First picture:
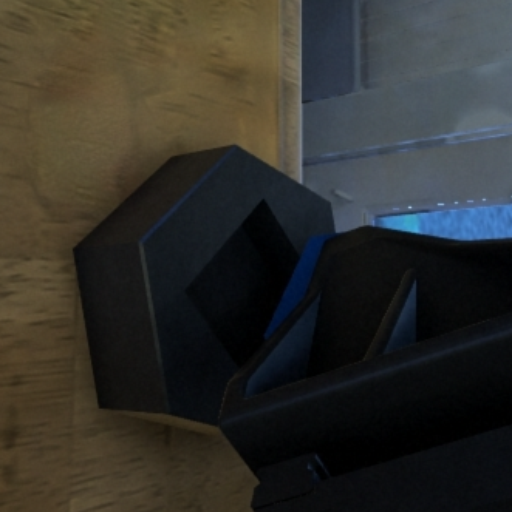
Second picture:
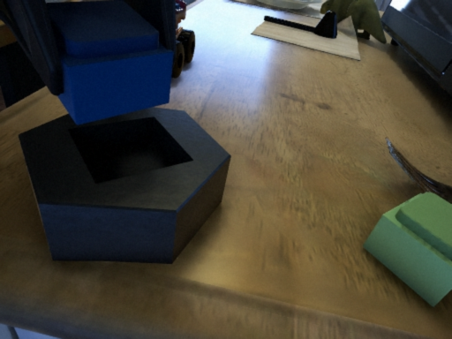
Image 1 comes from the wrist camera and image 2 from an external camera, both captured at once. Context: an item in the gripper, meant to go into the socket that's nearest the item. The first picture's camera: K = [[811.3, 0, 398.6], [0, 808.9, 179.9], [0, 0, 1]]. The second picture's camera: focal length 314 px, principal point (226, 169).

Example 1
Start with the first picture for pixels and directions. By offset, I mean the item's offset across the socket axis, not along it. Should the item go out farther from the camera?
Yes
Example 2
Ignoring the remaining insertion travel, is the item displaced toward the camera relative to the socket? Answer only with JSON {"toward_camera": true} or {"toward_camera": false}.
{"toward_camera": true}
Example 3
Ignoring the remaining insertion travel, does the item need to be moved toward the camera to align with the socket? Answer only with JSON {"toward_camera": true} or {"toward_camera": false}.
{"toward_camera": false}
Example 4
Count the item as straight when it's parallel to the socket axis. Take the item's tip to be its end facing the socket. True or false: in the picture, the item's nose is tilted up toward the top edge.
False
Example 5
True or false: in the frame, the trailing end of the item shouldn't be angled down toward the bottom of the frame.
False
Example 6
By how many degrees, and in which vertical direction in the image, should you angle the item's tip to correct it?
4° up
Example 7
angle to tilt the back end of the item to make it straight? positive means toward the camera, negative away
+8°
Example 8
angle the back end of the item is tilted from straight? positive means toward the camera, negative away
-8°
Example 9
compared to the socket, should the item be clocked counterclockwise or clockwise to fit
clockwise
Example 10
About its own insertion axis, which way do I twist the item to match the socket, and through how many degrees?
Clockwise, through 5 degrees.
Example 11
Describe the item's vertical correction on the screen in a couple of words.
Move it up
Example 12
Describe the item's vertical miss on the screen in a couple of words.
Too far down
